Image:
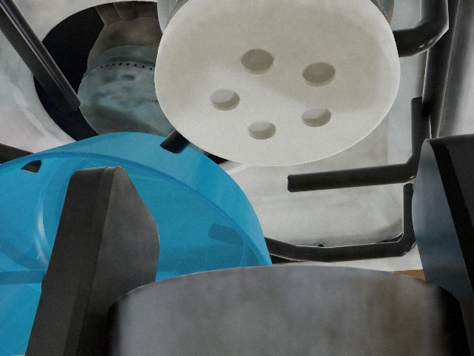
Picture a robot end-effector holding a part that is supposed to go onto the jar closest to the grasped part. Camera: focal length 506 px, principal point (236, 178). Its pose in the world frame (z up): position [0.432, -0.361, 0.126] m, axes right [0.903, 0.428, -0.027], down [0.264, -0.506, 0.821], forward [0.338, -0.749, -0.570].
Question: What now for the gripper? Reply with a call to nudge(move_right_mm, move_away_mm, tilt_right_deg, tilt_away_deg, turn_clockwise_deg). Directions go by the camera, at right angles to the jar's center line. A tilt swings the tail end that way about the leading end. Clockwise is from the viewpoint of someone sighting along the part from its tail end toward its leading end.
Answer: nudge(0.1, -4.5, -1, -7, 0)

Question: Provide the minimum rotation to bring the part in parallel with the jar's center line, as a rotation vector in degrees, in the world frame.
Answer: [-5, -4, 0]

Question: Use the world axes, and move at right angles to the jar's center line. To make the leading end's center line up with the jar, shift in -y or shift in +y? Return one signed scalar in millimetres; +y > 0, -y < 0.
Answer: 4

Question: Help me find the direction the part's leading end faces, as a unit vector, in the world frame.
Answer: [-0.07, 0.09, -0.99]

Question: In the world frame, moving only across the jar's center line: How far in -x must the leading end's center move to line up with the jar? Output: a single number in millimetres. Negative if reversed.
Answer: 2

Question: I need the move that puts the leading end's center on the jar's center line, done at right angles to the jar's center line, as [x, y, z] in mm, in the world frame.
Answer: [-2.1, 3.9, 0.0]
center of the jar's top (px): (275, 98)
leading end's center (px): (279, 316)
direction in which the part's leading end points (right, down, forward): [0.00, -0.88, 0.47]
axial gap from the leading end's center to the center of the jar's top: 34 mm
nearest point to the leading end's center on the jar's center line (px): (280, 304)
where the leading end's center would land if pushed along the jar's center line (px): (275, 117)
